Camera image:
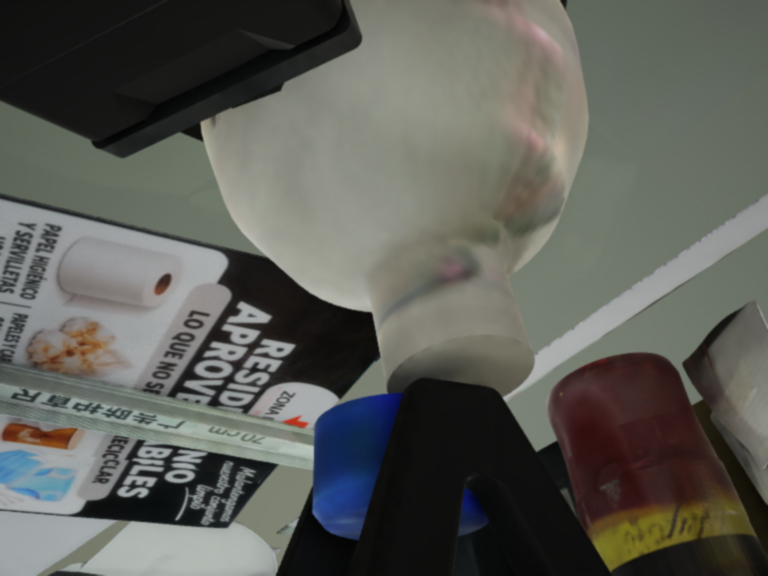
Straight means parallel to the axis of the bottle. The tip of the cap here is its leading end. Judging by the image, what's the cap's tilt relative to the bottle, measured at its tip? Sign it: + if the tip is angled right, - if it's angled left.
9°

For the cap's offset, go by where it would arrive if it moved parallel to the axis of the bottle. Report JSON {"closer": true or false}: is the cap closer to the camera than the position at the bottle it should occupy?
{"closer": false}

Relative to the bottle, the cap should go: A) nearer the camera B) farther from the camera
A

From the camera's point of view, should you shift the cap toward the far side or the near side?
The near side

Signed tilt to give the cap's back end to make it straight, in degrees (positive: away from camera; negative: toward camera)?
-5°

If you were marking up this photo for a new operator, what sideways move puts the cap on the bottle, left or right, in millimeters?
Right, 11 mm

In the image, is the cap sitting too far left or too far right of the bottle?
Left

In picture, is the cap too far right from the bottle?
No
